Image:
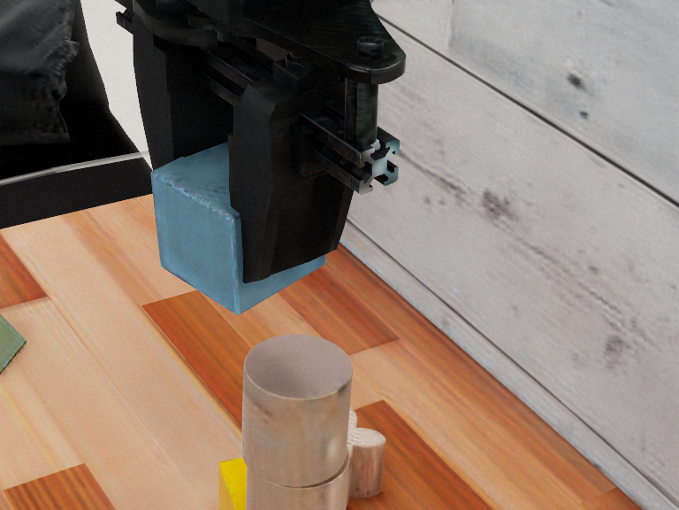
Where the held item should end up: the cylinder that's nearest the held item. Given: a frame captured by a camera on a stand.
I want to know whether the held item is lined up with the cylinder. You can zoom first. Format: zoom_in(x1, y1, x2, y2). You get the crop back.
zoom_in(60, 160, 410, 510)
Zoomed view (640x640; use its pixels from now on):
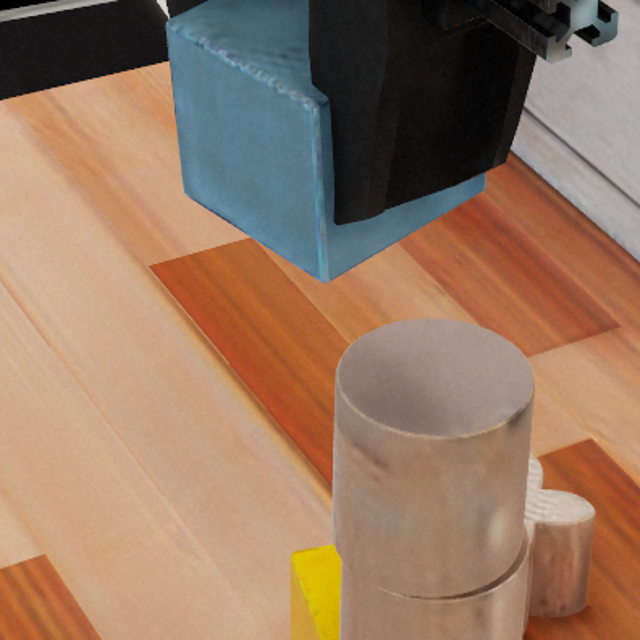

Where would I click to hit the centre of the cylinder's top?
(435, 374)

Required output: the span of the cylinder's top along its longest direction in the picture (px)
200

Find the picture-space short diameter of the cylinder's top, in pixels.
121

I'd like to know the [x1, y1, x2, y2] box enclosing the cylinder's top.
[334, 315, 534, 437]

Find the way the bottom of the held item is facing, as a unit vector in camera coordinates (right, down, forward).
[0.00, 0.81, 0.58]

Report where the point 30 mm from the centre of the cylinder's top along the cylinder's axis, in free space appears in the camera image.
(444, 201)

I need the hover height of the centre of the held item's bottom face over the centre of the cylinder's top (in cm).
3.32

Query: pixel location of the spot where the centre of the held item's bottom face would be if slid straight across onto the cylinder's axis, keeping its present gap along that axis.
(445, 181)

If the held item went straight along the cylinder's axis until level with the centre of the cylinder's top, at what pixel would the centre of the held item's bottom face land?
(330, 388)

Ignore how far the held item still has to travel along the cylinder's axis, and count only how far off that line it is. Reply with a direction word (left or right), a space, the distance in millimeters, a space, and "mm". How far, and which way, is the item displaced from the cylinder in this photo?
left 15.2 mm

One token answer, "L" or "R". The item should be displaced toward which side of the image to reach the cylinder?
R

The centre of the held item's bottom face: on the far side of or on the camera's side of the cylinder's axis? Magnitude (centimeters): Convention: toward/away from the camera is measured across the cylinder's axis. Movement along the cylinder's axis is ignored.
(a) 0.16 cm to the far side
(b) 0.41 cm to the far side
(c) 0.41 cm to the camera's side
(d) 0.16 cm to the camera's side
c

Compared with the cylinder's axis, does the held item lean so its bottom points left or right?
Right

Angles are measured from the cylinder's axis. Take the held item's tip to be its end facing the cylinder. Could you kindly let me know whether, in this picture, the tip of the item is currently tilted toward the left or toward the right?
The tip is tilted toward the right.

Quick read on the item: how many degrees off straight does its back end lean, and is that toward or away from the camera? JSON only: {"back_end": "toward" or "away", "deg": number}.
{"back_end": "toward", "deg": 3}
